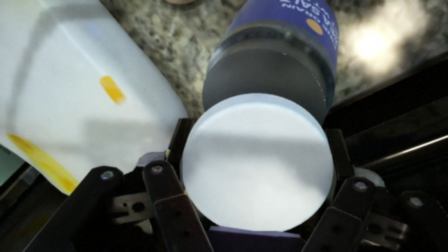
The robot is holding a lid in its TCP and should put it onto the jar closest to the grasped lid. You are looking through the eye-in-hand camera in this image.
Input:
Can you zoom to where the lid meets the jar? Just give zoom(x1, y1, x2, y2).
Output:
zoom(130, 2, 380, 252)
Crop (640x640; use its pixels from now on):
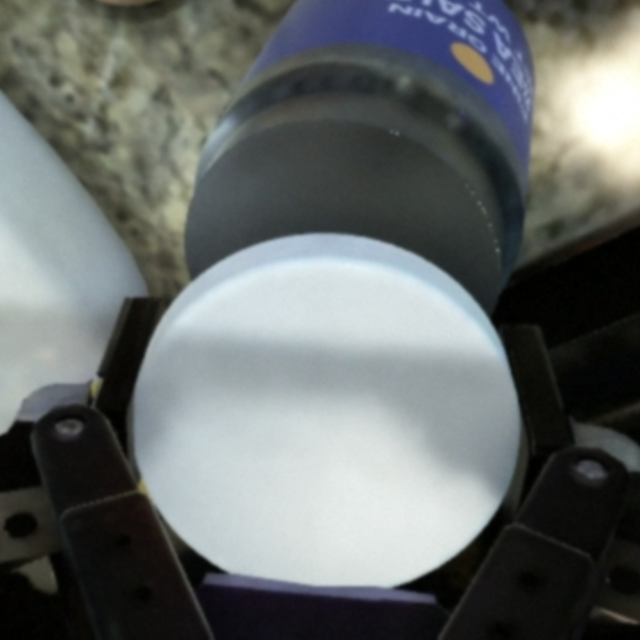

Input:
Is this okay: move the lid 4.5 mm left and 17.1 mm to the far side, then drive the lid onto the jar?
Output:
Not yet. That move goes the wrong way. Swing the lid's tail end 7° left and 15° to the far side, pivoting on its leading end. Move the lid 4.5 mm left and 17.1 mm to the near side. Then guide it straight on.

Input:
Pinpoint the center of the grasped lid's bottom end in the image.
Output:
(323, 409)

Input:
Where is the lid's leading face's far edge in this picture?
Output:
(286, 556)

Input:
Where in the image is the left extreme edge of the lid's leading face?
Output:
(140, 367)

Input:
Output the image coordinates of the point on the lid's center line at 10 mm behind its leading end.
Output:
(323, 439)

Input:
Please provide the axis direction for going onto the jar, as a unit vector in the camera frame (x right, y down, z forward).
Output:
[0.25, -0.59, 0.77]

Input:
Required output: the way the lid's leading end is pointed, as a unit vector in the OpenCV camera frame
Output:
[0.08, -0.41, 0.91]

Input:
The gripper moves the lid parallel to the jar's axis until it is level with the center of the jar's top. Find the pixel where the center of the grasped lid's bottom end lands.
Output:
(340, 346)
